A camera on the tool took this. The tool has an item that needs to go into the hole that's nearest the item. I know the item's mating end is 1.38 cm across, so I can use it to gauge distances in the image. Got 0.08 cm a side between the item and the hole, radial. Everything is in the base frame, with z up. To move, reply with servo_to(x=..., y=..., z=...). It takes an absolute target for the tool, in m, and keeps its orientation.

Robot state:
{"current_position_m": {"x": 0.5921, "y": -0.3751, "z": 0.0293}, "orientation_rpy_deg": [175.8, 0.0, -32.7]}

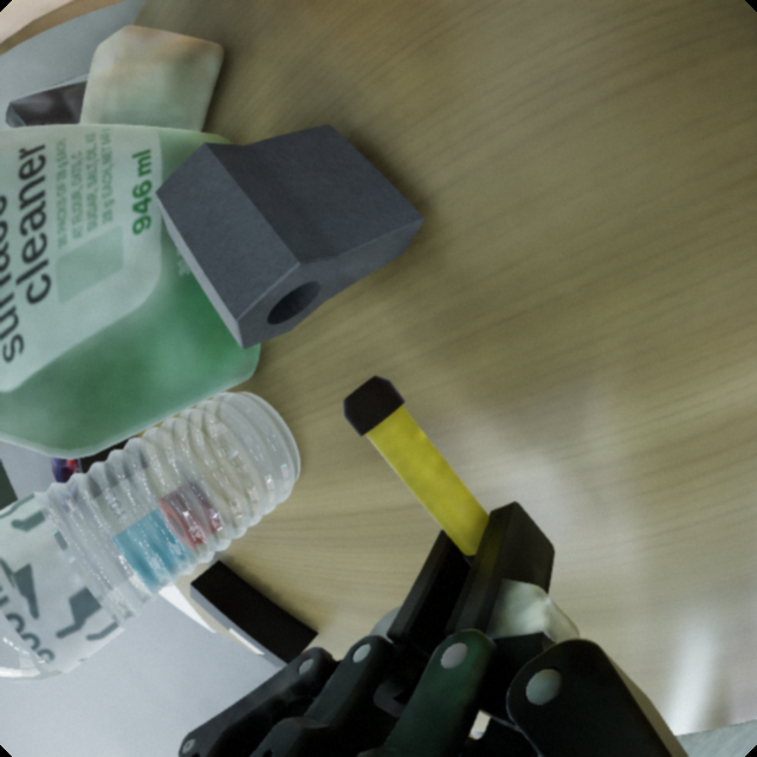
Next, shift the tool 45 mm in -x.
servo_to(x=0.5471, y=-0.3751, z=0.0293)
